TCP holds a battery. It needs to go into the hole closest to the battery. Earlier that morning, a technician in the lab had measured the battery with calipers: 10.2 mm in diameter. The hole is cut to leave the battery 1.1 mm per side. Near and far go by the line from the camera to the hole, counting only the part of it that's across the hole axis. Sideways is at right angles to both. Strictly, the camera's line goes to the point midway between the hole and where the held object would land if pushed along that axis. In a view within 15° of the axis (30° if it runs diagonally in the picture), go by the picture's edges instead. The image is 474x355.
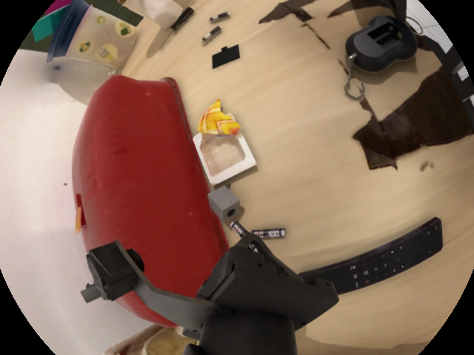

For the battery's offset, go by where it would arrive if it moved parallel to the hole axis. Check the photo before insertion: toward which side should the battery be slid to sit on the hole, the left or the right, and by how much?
The right, 5.9 mm
